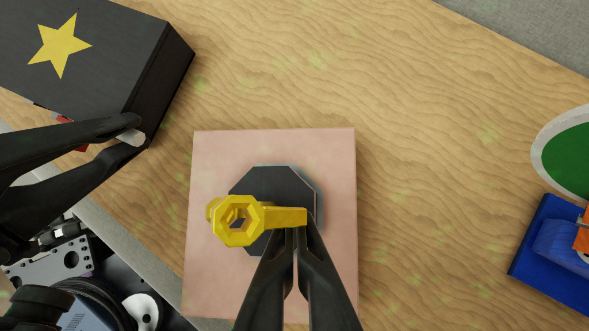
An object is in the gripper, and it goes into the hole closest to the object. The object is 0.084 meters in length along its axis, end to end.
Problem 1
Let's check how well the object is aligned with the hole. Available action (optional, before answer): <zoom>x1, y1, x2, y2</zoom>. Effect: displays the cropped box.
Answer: <zoom>160, 110, 370, 320</zoom>
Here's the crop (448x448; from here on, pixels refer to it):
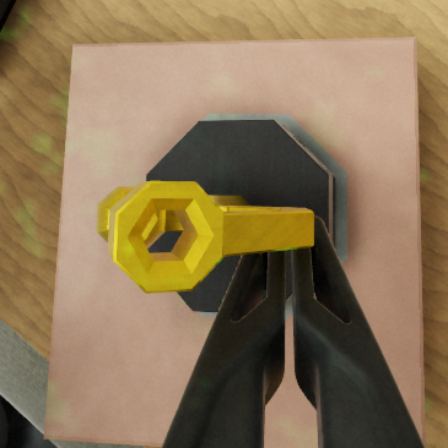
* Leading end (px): (244,213)
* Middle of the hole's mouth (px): (245,213)
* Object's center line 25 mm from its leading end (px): (212,216)
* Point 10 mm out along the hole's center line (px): (238,214)
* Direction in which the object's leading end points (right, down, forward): [0.19, 0.14, 0.97]
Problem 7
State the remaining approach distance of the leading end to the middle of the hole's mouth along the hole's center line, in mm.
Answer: Can't tell exactly from nearly end-on: probably 0 to 15 mm. A look from the side would settle it.
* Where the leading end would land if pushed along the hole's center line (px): (246,212)
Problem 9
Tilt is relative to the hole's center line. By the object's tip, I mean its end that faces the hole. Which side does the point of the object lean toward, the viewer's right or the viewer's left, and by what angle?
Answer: The viewer's right, 4°
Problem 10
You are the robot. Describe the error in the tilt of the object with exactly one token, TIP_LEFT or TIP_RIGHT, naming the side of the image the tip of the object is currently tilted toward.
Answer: TIP_RIGHT
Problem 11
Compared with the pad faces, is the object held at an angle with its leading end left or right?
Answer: Right
